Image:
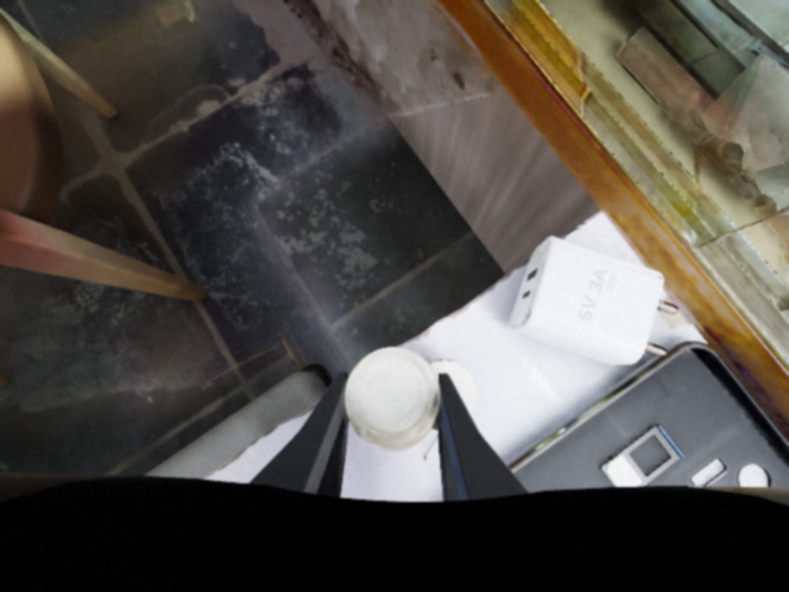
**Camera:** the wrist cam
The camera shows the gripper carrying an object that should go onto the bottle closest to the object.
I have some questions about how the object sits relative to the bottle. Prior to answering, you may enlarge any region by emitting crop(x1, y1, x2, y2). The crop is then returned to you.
crop(240, 280, 550, 590)
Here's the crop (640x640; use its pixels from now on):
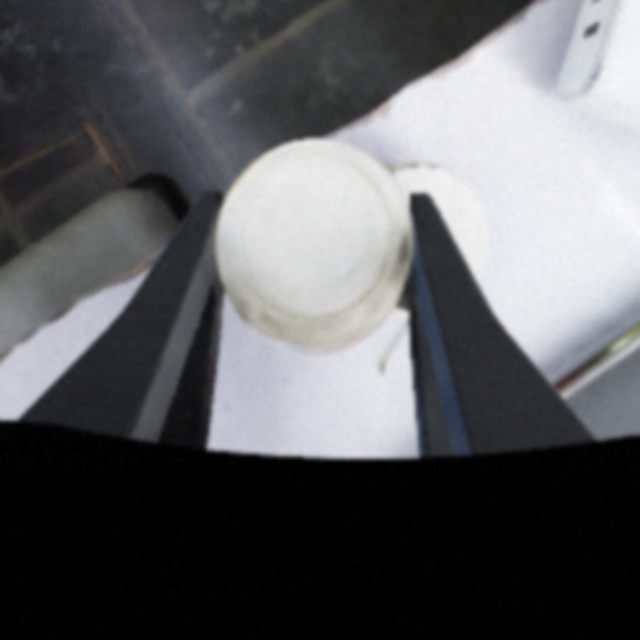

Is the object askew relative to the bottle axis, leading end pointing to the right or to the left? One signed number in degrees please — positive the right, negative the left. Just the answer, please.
0.7

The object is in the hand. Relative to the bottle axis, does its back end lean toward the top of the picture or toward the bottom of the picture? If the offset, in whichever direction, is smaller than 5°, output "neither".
Up

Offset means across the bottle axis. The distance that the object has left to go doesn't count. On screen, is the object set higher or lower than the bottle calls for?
lower

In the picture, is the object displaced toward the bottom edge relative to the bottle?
Yes
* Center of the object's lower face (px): (315, 253)
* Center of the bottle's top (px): (420, 238)
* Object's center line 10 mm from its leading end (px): (313, 240)
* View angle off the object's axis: 11.1°
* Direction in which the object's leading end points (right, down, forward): [0.03, 0.43, 0.90]
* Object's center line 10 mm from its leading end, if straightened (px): (314, 258)
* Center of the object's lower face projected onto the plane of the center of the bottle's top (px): (316, 250)
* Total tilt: 15.4°
